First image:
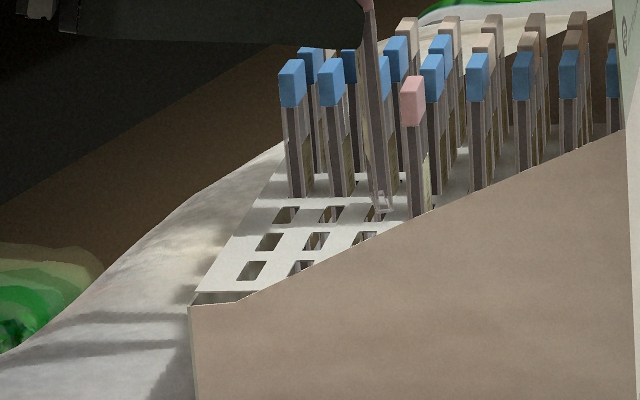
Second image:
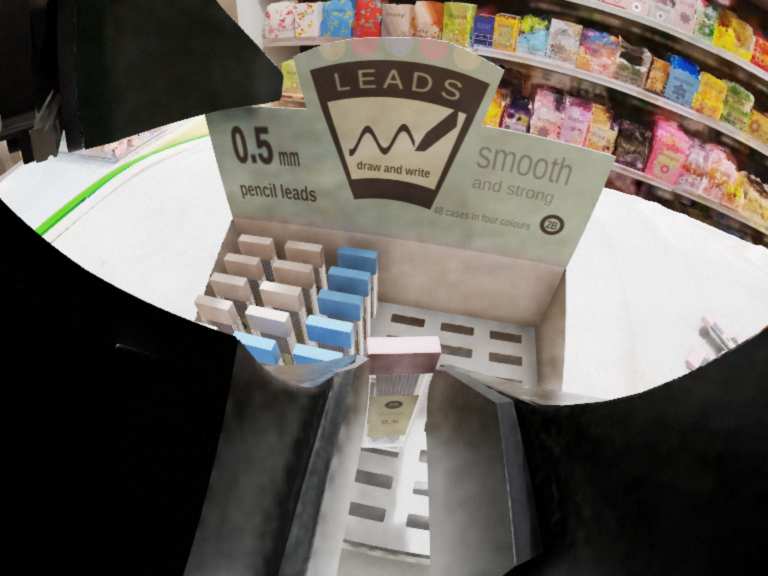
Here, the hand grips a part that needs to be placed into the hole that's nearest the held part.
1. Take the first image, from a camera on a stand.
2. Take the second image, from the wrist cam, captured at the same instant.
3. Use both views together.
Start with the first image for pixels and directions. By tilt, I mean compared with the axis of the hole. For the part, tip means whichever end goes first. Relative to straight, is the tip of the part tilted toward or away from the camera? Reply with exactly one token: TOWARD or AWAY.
AWAY

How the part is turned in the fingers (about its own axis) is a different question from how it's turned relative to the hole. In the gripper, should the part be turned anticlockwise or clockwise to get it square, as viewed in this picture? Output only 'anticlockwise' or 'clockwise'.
clockwise

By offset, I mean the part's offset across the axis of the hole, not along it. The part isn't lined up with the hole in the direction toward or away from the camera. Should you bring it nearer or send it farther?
Farther

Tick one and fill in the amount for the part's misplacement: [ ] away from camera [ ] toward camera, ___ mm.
Toward camera, 1.8 mm

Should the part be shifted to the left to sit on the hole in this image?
Yes

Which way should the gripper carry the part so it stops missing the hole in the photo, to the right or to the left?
It should carry it to the left.

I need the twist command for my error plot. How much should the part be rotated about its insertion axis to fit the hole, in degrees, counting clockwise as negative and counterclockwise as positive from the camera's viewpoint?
-16.1°

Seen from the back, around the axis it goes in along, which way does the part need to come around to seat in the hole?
Clockwise

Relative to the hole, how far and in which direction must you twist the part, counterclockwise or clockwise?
Twist it 16.1° clockwise.
